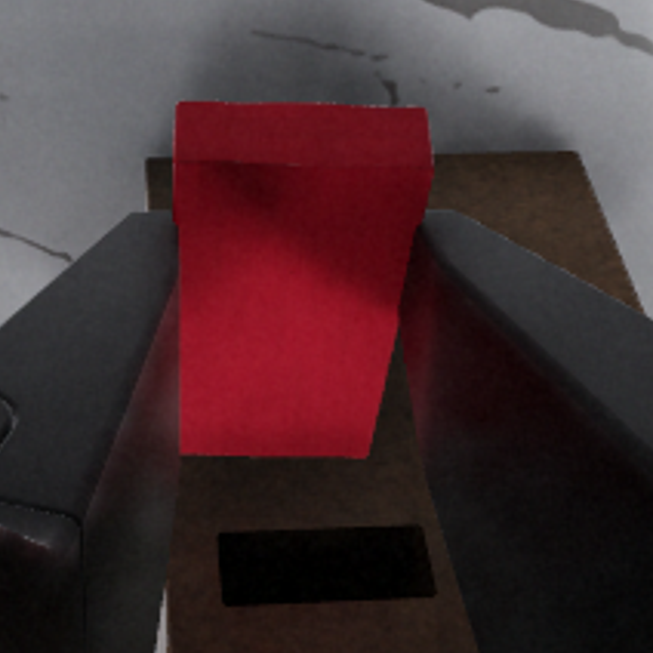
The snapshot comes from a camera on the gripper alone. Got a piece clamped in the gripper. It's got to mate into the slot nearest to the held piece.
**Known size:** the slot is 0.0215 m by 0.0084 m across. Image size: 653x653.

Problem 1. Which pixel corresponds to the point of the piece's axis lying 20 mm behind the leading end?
[281, 312]
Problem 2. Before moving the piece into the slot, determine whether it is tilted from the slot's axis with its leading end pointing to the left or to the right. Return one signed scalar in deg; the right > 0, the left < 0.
-1
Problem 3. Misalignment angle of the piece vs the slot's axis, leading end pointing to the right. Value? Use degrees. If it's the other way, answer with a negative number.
-1
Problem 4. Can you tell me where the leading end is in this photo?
[267, 428]
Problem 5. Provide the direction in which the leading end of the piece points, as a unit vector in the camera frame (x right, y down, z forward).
[-0.04, 0.67, 0.74]
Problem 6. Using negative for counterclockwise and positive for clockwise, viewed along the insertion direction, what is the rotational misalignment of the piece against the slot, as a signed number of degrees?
+4°
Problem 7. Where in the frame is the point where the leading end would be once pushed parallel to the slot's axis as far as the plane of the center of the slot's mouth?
[261, 496]
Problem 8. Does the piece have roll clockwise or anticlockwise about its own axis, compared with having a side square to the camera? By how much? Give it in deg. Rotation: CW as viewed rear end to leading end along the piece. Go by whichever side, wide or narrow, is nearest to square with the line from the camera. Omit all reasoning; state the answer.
7° anticlockwise
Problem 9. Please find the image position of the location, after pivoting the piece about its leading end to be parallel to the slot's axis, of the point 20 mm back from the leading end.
[282, 290]
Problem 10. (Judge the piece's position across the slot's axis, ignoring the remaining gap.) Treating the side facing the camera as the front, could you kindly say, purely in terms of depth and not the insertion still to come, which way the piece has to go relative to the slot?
Toward the front
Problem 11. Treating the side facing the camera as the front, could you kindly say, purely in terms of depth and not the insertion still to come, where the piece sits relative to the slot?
Behind it
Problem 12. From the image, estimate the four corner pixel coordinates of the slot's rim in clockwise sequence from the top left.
[216, 532], [422, 524], [437, 597], [222, 606]
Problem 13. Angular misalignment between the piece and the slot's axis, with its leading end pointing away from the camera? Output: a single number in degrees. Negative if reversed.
7
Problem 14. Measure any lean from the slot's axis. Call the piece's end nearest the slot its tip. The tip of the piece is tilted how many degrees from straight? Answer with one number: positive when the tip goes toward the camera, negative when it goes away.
-7°
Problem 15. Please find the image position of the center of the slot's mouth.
[325, 564]
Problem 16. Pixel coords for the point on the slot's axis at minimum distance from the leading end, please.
[336, 497]
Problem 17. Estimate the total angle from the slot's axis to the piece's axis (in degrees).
7
